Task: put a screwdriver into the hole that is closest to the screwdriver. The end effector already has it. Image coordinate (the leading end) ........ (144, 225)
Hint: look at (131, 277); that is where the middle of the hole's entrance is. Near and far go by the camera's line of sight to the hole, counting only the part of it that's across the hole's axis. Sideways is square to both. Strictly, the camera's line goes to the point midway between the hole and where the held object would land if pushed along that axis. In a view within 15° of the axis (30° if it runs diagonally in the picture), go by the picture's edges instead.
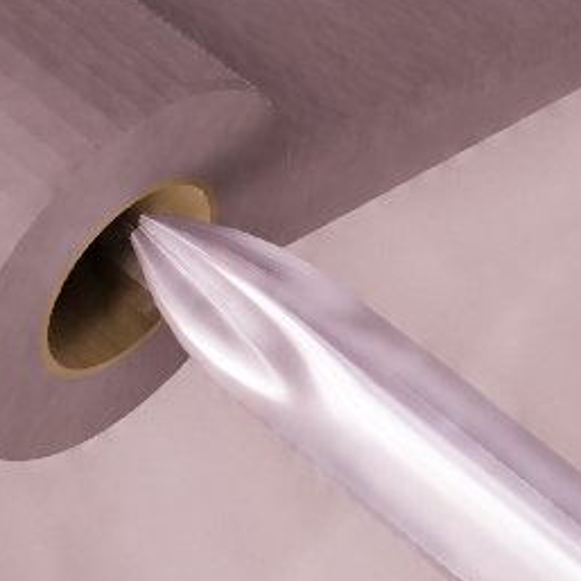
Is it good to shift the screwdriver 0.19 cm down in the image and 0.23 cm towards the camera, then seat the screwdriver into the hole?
Not yet. That move goes the wrong way. Shift the screwdriver 0.19 cm down in the image and 0.23 cm away from the camera. Then push it straight in.
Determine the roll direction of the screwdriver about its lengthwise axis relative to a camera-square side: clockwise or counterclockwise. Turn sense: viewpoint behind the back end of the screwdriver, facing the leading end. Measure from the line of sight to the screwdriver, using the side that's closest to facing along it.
Counterclockwise
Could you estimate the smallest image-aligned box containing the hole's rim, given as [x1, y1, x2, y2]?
[47, 185, 210, 369]
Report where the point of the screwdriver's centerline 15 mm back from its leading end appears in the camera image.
(420, 448)
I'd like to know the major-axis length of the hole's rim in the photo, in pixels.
226
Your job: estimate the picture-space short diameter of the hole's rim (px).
103
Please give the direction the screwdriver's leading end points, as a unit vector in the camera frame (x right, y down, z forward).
[-0.76, -0.53, 0.37]
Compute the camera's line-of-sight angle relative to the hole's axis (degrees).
62
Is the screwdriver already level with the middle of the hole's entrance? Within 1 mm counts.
Yes
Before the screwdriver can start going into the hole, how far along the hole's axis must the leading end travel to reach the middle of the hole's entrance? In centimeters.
0.02 cm
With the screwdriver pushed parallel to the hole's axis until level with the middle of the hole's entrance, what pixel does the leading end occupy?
(141, 222)
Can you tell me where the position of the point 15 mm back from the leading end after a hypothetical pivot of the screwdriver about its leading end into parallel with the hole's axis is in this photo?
(424, 442)
